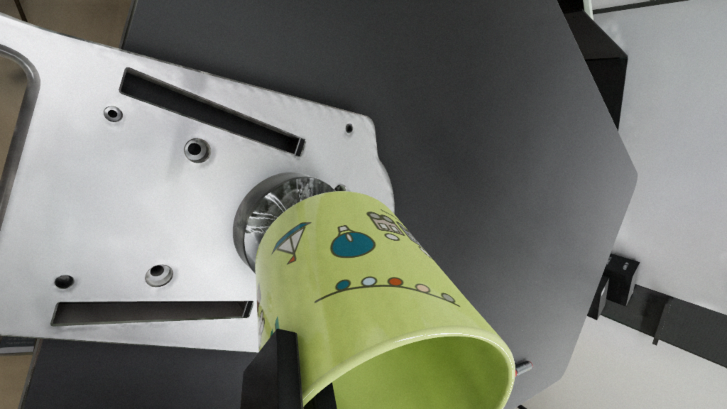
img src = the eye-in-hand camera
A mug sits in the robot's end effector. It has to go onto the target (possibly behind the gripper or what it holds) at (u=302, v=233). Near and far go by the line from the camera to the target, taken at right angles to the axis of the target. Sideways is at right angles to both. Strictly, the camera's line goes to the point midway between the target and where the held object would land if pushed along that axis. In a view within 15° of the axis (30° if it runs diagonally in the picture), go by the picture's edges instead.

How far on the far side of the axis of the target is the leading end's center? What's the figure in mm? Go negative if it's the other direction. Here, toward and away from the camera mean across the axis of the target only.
+5.6
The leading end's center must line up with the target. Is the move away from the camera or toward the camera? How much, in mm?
toward, 5.6 mm
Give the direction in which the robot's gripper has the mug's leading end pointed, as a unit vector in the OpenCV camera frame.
[-0.31, -0.44, 0.84]
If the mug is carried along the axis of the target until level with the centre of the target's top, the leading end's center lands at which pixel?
(306,240)
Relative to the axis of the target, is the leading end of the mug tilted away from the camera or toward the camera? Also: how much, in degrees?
away, 11 deg
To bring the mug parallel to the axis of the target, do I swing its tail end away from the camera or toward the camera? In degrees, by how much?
away, 11 deg
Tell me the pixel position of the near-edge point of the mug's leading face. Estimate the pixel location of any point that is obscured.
(277,216)
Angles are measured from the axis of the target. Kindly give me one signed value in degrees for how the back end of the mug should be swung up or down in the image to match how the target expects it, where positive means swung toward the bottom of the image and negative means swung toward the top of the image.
-20°
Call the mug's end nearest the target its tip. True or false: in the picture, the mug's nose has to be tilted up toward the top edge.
False
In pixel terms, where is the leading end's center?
(333,257)
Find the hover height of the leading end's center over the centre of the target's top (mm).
29.6 mm
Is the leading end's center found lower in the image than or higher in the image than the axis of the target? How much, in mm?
lower, 2.3 mm
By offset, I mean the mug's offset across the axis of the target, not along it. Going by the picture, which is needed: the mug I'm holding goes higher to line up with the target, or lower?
higher
